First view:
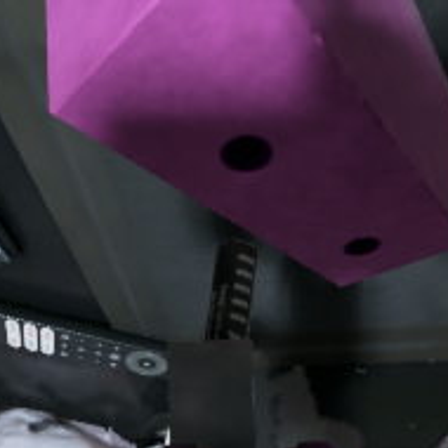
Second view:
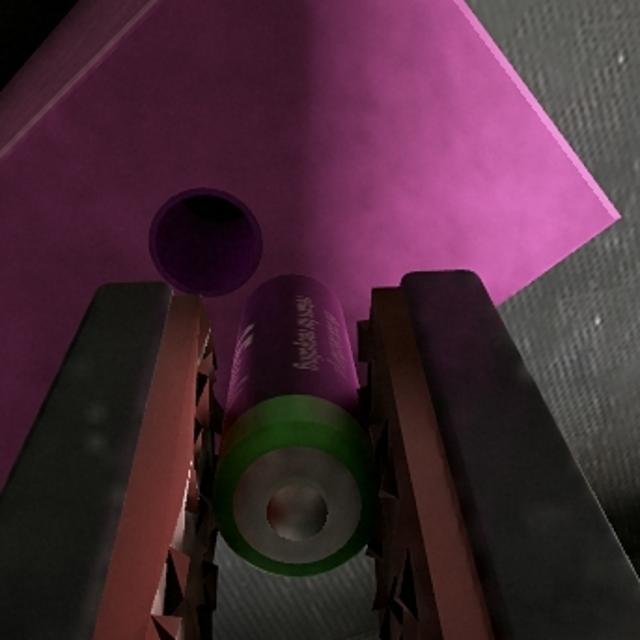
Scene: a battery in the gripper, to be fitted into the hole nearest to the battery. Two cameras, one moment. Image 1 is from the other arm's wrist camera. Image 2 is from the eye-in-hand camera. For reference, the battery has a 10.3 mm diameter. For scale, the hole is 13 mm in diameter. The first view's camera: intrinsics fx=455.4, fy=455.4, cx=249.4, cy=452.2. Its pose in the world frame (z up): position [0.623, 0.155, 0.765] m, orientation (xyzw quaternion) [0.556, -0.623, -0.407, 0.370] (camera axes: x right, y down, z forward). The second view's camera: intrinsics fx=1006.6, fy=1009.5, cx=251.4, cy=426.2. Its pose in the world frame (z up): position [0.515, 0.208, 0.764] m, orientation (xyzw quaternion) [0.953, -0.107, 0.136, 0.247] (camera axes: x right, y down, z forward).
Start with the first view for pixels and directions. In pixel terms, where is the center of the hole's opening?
(246, 154)
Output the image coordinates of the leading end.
(238, 249)
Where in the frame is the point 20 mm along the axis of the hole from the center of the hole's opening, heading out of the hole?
(249, 226)
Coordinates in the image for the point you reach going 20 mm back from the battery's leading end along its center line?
(227, 330)
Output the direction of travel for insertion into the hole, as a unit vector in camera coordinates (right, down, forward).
[-0.05, -1.00, 0.05]
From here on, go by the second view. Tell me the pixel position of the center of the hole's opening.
(205, 244)
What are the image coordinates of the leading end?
(292, 323)
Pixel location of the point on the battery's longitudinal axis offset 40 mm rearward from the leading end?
(296, 484)
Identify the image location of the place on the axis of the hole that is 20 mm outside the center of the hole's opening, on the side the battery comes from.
(191, 307)
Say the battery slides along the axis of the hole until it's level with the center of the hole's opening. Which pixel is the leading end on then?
(293, 217)
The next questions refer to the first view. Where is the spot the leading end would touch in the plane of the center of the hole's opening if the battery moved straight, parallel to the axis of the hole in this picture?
(232, 122)
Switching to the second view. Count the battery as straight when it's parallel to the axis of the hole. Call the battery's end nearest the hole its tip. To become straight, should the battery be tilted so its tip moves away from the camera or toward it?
It should be tilted so its tip moves toward the camera.
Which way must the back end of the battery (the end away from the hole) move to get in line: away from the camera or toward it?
Away from the camera
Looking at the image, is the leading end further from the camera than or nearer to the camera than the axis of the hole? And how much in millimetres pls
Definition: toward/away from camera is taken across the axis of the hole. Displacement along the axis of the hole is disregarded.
nearer, 5.1 mm
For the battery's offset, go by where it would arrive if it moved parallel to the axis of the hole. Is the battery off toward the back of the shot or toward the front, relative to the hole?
Toward the front
